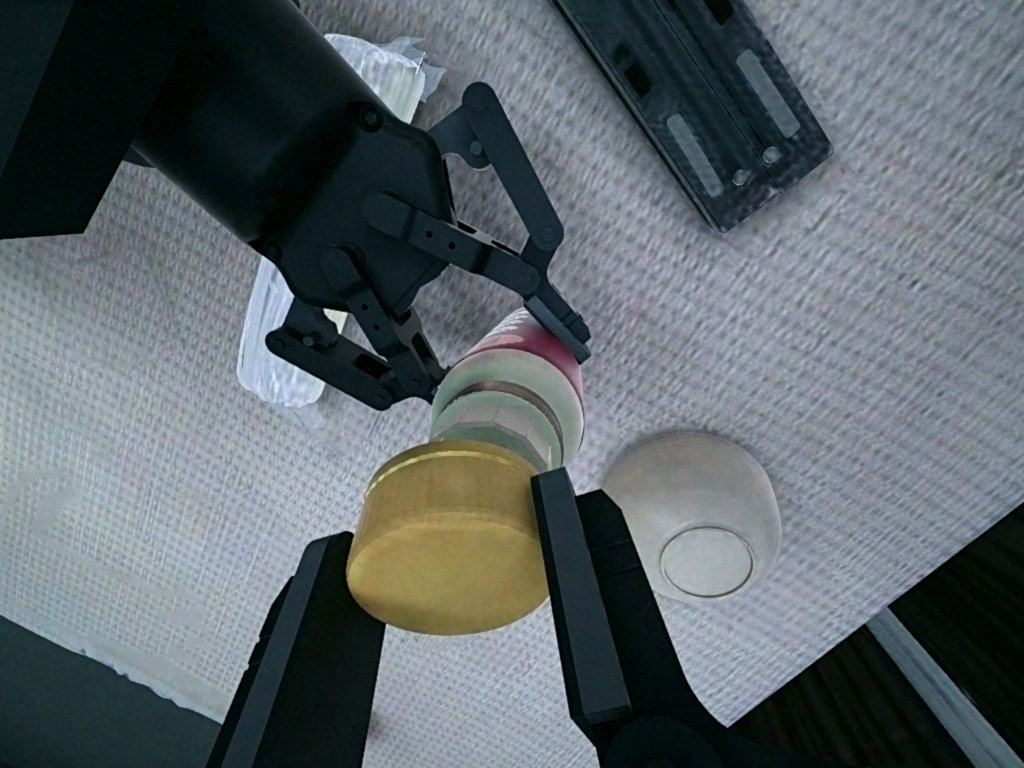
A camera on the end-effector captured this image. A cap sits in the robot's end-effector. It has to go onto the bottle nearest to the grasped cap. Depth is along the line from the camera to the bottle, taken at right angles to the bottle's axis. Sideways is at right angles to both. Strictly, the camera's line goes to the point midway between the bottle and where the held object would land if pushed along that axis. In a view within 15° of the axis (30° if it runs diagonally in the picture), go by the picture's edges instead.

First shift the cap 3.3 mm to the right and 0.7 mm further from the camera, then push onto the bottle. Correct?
No. Swing the cap's back end 16.4° to the left and 10.4° nearer to the camera, pivoting on its leading end. Then make that move, and guide it straight on.

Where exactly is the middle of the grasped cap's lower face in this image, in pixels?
x=458, y=507

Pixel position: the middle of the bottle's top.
x=483, y=483

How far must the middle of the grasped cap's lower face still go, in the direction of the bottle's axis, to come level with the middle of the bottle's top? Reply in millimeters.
13.1 mm

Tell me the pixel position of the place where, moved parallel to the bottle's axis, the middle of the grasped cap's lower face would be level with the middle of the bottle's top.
x=472, y=475

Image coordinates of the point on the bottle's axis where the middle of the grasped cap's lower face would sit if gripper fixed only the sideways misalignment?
x=471, y=515

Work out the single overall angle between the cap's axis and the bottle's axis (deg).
19.4°

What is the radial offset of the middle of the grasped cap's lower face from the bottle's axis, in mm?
3.4 mm
